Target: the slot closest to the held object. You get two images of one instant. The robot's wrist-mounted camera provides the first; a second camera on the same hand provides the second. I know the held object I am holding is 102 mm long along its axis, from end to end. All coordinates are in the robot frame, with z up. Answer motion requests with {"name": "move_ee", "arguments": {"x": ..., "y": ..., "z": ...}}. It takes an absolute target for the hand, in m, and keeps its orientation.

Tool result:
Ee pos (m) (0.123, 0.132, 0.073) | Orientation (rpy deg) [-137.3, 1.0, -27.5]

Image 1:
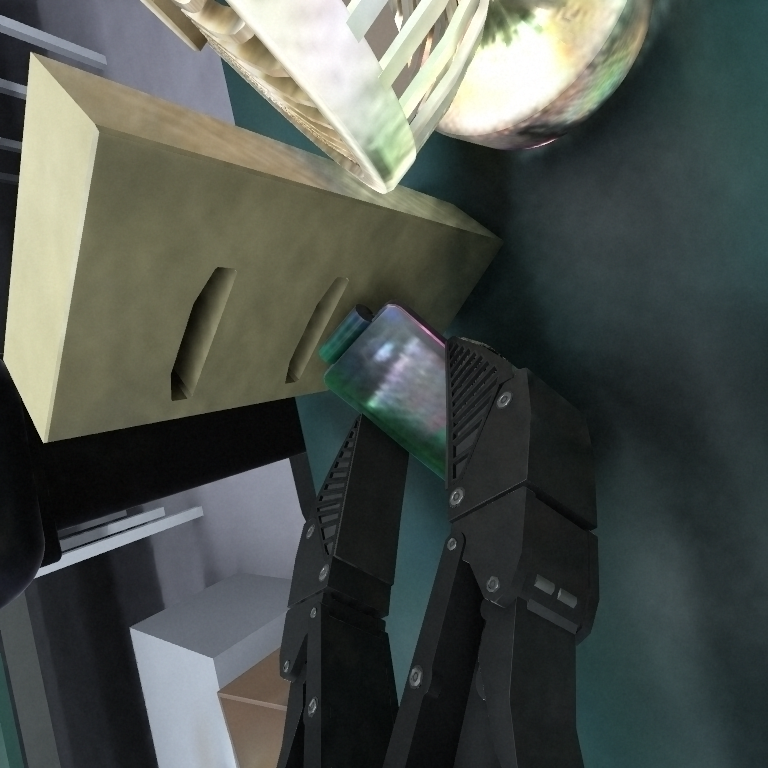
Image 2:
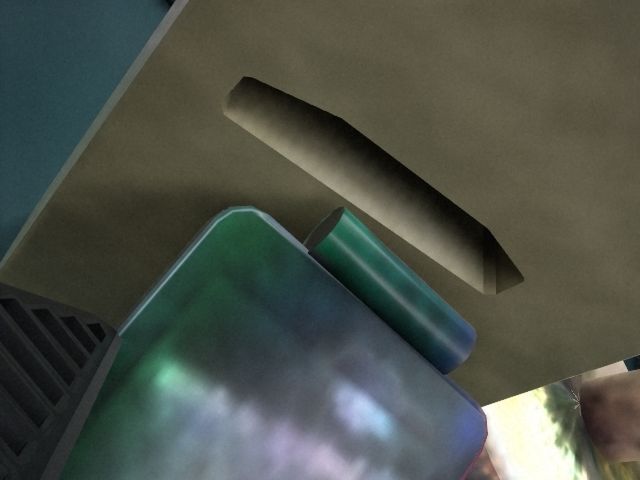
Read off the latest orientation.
[-137.3, 1.0, -27.5]
